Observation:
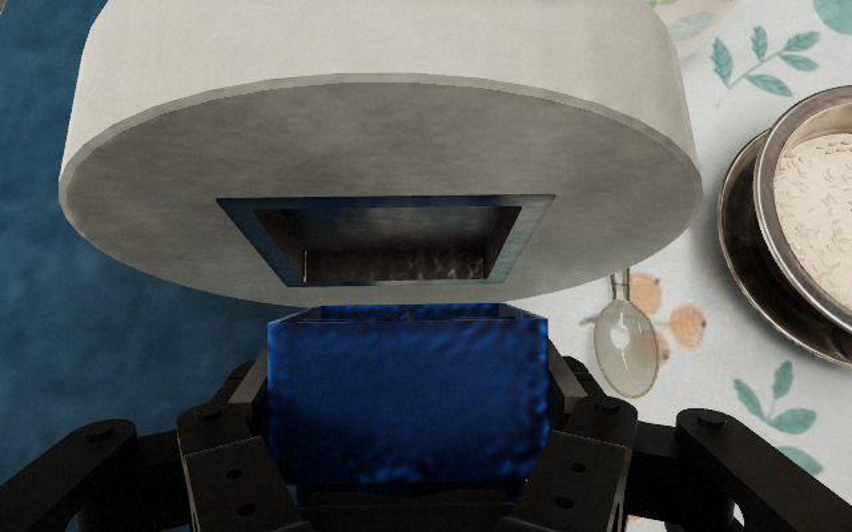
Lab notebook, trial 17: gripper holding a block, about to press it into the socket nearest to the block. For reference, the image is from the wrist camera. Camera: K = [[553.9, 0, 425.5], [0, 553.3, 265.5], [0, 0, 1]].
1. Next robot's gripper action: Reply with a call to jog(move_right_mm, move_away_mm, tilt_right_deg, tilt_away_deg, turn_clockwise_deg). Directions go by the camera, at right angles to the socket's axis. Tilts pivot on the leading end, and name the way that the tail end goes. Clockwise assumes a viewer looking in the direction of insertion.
jog(-4.7, 3.3, 0, -17, 1)
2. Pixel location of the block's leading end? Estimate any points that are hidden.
(409, 311)
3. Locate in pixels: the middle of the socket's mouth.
(392, 251)
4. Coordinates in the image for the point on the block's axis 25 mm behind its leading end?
(410, 400)
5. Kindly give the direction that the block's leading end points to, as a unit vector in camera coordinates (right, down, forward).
[-0.02, -1.00, 0.01]
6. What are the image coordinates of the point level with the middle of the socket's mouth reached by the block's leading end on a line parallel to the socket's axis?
(408, 247)
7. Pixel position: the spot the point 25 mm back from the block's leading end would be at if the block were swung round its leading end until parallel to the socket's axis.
(411, 402)
